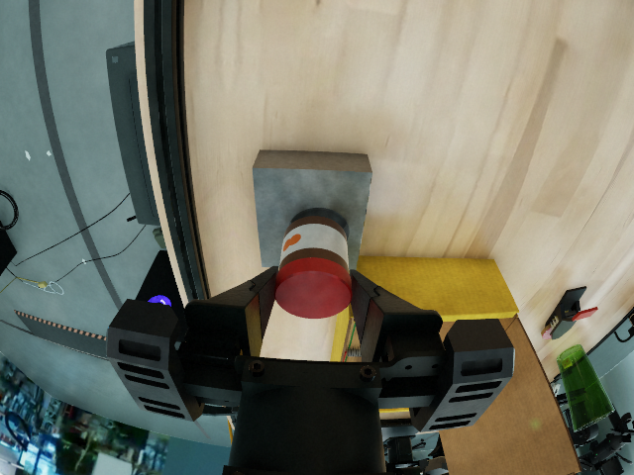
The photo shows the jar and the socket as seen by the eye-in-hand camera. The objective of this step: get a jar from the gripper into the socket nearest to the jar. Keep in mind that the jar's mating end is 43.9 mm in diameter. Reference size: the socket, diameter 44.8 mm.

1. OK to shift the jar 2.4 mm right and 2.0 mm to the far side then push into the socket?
Yes. It's already straight, so go ahead.
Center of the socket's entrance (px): [318, 232]
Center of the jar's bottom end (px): [315, 238]
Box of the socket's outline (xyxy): [287, 207, 349, 254]
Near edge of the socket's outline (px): [319, 207]
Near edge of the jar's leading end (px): [315, 214]
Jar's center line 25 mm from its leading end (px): [314, 264]
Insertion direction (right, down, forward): [0.01, -0.65, 0.76]
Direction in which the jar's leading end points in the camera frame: [0.02, -0.67, 0.75]
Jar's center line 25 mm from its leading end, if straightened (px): [314, 264]
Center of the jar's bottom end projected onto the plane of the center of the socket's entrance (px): [315, 230]
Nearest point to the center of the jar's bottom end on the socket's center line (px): [318, 241]
